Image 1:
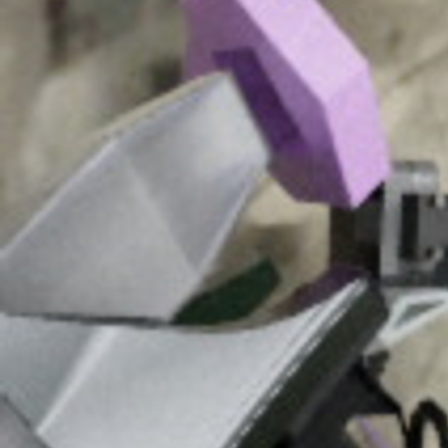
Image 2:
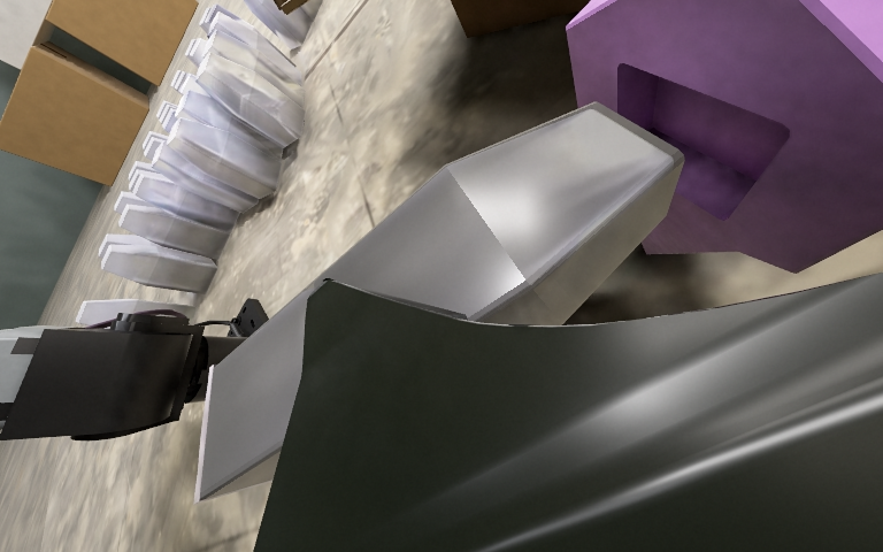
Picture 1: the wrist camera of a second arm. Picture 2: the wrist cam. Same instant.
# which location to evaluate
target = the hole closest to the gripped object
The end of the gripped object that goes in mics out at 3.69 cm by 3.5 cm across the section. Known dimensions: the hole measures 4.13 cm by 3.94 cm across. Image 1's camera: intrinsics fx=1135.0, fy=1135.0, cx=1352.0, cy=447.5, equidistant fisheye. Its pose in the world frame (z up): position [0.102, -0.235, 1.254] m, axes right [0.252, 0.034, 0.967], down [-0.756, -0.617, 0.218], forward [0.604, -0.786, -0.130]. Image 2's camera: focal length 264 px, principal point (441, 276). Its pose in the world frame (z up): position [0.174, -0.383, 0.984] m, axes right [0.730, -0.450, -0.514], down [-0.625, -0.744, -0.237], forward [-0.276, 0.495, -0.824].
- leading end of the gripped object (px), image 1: (235, 116)
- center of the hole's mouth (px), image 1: (261, 104)
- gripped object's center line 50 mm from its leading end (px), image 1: (117, 229)
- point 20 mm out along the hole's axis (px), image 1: (216, 149)
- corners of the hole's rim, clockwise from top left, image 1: (209, 52), (253, 46), (317, 159), (269, 155)
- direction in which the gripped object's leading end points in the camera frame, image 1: [0.21, -0.73, 0.66]
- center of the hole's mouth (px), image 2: (674, 147)
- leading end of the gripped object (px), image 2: (630, 161)
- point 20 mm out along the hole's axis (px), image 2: (610, 197)
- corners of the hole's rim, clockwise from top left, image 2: (617, 60), (795, 128), (724, 223), (617, 155)
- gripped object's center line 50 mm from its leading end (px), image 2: (490, 260)
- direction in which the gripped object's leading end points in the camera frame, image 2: [0.78, -0.57, -0.27]
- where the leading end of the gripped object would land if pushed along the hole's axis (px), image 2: (663, 135)
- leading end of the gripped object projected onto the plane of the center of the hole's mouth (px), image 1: (257, 94)

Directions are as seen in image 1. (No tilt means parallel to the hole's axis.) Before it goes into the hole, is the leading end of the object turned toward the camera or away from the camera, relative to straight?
away

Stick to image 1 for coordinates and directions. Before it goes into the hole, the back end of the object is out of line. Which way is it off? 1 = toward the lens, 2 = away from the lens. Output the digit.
1

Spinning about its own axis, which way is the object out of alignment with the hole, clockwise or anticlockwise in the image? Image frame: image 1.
It's out anticlockwise.

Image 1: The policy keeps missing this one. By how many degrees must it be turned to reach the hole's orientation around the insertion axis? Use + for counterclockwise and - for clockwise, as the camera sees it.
-1.7°

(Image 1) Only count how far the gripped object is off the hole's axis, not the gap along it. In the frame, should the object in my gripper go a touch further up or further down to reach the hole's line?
down

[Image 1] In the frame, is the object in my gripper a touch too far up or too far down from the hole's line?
up

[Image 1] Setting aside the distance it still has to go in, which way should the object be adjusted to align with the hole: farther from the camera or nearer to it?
Farther

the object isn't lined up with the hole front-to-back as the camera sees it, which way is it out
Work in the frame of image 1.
forward, toward the camera

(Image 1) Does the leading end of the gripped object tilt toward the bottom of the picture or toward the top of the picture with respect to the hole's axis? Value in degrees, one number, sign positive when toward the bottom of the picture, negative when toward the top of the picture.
+2.6

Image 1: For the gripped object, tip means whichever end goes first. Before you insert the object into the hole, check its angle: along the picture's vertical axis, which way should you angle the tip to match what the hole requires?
Up

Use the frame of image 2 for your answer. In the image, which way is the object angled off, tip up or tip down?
Tip down
